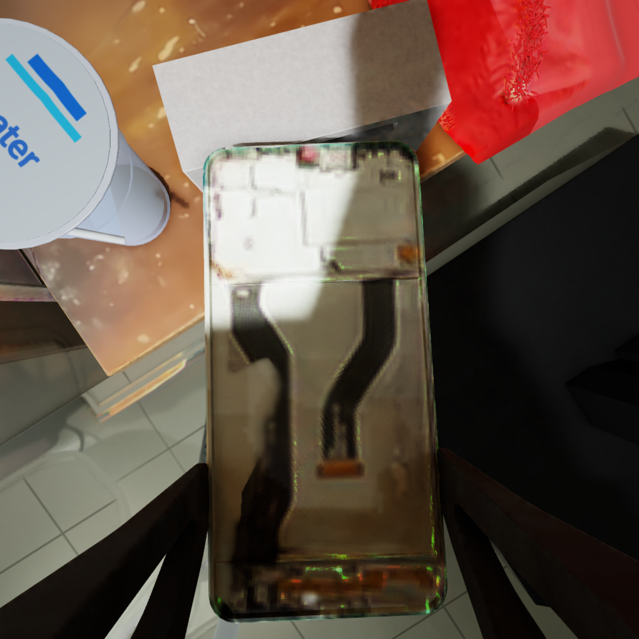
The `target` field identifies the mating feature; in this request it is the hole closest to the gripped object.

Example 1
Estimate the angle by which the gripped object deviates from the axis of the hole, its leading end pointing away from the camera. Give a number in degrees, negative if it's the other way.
+9
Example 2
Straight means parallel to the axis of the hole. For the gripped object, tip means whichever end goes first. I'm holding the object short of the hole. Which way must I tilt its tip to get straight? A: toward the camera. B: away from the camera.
A
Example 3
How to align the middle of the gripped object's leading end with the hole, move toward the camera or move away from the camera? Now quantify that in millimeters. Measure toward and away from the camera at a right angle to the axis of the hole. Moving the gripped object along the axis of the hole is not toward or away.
away, 22.1 mm
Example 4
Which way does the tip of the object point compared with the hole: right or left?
Right
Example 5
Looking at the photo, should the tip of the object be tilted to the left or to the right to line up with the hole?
To the left.
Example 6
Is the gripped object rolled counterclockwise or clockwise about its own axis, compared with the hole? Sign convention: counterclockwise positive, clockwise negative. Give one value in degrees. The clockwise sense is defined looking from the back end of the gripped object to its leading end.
+1
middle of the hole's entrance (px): (309, 149)
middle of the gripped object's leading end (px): (310, 147)
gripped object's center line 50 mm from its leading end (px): (316, 294)
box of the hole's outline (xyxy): [219, 121, 398, 175]
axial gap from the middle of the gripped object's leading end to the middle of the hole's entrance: 9.0 mm
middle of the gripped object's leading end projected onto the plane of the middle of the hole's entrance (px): (302, 120)
